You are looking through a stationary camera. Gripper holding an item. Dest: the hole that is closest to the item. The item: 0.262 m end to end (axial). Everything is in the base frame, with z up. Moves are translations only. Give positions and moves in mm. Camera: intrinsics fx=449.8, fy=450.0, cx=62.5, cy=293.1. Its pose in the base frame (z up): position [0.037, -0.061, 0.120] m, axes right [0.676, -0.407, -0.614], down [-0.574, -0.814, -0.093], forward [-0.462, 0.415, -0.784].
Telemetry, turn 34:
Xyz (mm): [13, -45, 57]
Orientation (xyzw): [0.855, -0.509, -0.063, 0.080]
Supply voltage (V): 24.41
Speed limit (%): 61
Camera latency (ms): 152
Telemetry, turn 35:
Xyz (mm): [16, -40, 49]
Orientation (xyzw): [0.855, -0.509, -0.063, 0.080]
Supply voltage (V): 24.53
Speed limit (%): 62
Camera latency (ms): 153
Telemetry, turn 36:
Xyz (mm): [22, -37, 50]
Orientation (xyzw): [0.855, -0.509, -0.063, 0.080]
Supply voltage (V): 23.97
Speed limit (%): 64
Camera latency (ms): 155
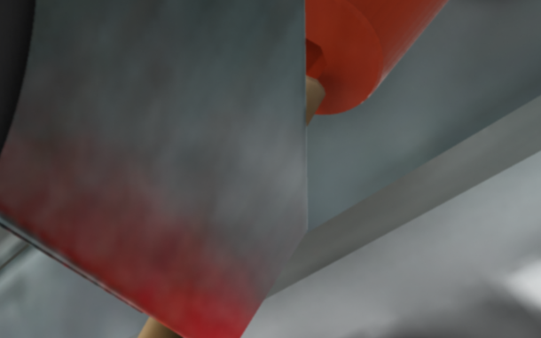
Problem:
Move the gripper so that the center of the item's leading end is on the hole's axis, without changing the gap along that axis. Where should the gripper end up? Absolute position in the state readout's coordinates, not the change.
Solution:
[21, -35, 51]
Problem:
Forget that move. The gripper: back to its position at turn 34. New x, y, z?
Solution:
[13, -45, 57]
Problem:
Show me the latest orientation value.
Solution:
[0.855, -0.509, -0.063, 0.080]
